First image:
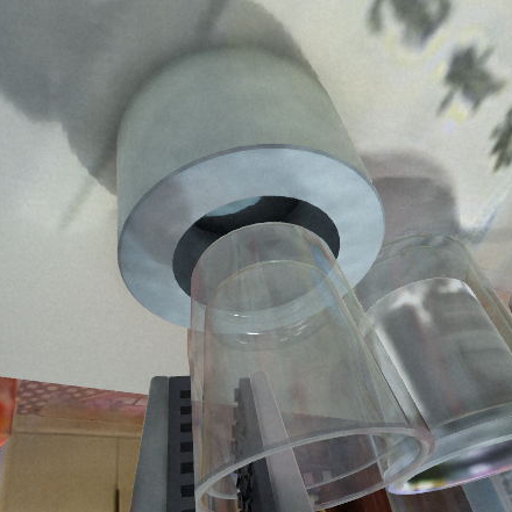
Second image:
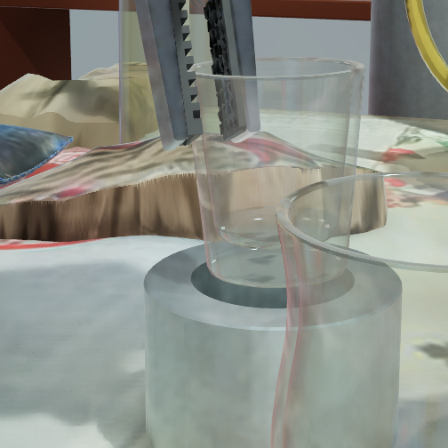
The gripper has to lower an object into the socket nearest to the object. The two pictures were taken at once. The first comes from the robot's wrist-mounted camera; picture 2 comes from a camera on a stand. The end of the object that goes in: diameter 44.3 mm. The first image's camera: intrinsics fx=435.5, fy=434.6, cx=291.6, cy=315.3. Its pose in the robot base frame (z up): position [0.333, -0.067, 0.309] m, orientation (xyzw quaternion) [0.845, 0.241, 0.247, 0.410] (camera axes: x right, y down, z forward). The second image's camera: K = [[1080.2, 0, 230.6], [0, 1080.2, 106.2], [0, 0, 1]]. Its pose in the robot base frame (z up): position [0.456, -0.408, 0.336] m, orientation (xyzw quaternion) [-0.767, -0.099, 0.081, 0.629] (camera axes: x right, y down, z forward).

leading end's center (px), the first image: (263, 275)
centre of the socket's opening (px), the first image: (259, 262)
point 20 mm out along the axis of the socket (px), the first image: (273, 323)
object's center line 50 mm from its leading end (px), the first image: (308, 454)
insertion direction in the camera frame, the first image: [-0.22, -0.81, 0.54]
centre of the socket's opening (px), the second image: (272, 277)
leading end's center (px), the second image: (277, 268)
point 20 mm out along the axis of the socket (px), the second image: (273, 207)
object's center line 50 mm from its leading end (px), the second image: (273, 87)
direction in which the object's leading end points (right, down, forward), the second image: [0.02, 0.99, 0.15]
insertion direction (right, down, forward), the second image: [0.00, 0.98, 0.20]
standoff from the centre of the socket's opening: 3.1 mm
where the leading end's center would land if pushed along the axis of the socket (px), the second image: (276, 279)
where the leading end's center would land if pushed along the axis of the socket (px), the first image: (261, 266)

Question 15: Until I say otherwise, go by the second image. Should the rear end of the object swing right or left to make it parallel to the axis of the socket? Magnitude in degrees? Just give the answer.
right, 1°

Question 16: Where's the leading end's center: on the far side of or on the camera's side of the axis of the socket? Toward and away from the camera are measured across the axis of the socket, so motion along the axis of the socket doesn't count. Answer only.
camera's side

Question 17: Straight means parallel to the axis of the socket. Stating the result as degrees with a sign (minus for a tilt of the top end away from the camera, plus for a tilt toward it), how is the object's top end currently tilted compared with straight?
-3°

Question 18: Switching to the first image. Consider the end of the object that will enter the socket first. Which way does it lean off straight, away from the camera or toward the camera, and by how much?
Away from the camera, 3°
